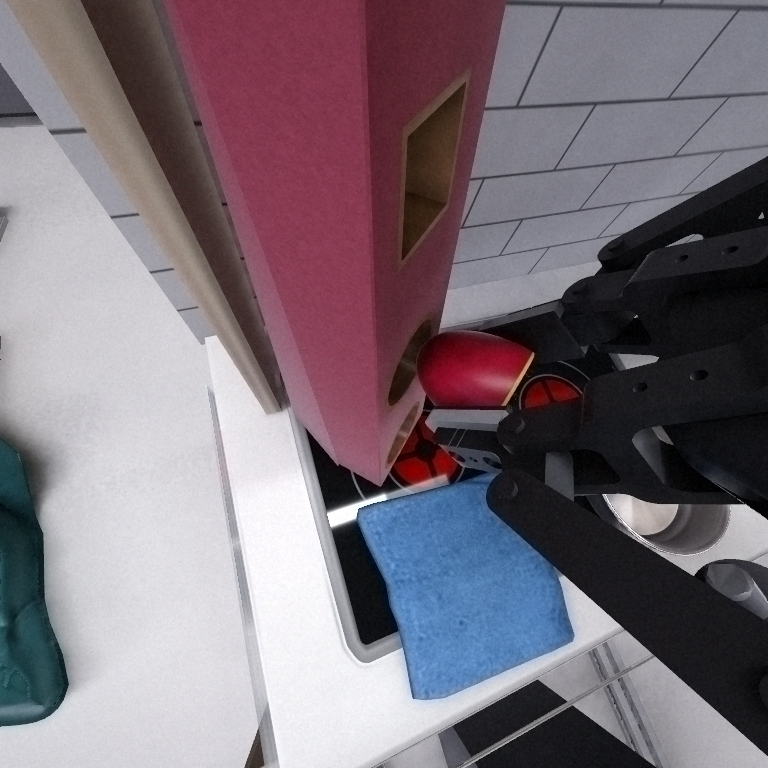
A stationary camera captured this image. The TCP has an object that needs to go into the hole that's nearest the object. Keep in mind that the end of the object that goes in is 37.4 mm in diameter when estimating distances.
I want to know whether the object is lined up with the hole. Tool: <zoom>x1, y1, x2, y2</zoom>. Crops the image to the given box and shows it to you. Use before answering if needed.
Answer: <zoom>310, 210, 540, 440</zoom>
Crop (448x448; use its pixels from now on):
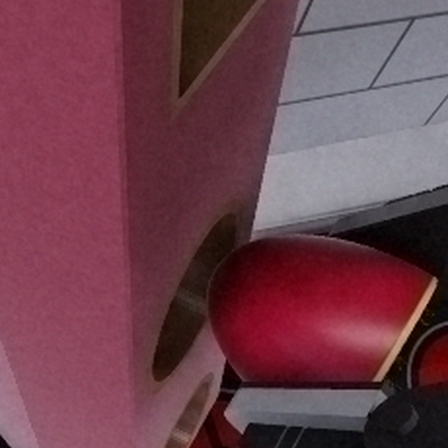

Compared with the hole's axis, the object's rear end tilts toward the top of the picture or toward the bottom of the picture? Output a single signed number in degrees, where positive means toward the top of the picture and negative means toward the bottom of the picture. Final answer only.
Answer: -5.1

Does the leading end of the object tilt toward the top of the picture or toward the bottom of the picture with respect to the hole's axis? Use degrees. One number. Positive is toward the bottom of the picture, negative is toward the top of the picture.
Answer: -5.1

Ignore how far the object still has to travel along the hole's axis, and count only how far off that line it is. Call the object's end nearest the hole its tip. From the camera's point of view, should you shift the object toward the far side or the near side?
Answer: The near side

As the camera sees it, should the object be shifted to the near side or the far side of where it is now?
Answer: the near side

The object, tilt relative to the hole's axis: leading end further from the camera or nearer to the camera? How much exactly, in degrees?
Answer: 2.1° further

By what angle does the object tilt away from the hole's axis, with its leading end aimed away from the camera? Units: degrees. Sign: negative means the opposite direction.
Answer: 2.1

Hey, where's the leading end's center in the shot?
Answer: (215, 272)

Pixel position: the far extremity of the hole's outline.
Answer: (212, 304)

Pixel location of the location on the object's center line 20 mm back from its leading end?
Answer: (297, 317)

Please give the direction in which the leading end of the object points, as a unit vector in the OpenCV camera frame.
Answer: [-0.82, -0.50, 0.28]

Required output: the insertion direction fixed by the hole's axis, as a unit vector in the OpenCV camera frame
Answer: [-0.87, -0.42, 0.25]

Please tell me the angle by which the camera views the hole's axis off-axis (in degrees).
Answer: 78.0

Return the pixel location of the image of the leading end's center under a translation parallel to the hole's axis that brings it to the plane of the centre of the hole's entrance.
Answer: (212, 271)

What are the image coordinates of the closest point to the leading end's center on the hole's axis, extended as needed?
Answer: (198, 300)
